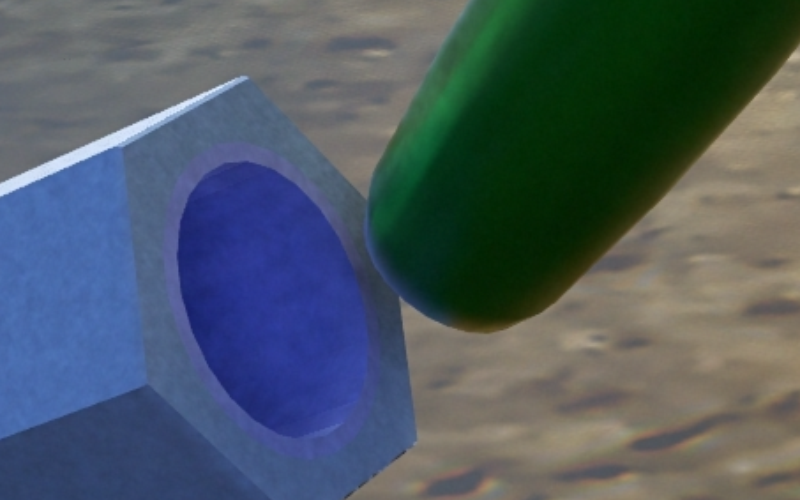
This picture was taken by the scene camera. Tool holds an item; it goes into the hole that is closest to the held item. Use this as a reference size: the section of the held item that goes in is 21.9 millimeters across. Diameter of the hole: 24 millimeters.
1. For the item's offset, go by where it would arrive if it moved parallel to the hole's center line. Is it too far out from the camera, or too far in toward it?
Too far out from the camera, 13 mm.
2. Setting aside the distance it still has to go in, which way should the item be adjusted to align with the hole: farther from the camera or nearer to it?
Nearer
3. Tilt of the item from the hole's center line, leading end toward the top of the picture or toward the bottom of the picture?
Down
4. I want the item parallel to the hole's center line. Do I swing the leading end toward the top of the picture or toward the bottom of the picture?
Up
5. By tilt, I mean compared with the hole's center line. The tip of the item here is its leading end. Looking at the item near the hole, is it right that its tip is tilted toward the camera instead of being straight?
No
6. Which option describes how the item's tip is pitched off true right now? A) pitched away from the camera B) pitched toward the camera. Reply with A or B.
A
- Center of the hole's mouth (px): (275, 299)
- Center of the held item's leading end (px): (437, 273)
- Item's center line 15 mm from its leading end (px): (525, 155)
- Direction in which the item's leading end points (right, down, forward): [-0.43, 0.59, 0.69]
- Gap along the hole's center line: 7 mm
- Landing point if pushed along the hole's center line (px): (372, 297)
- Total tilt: 27°
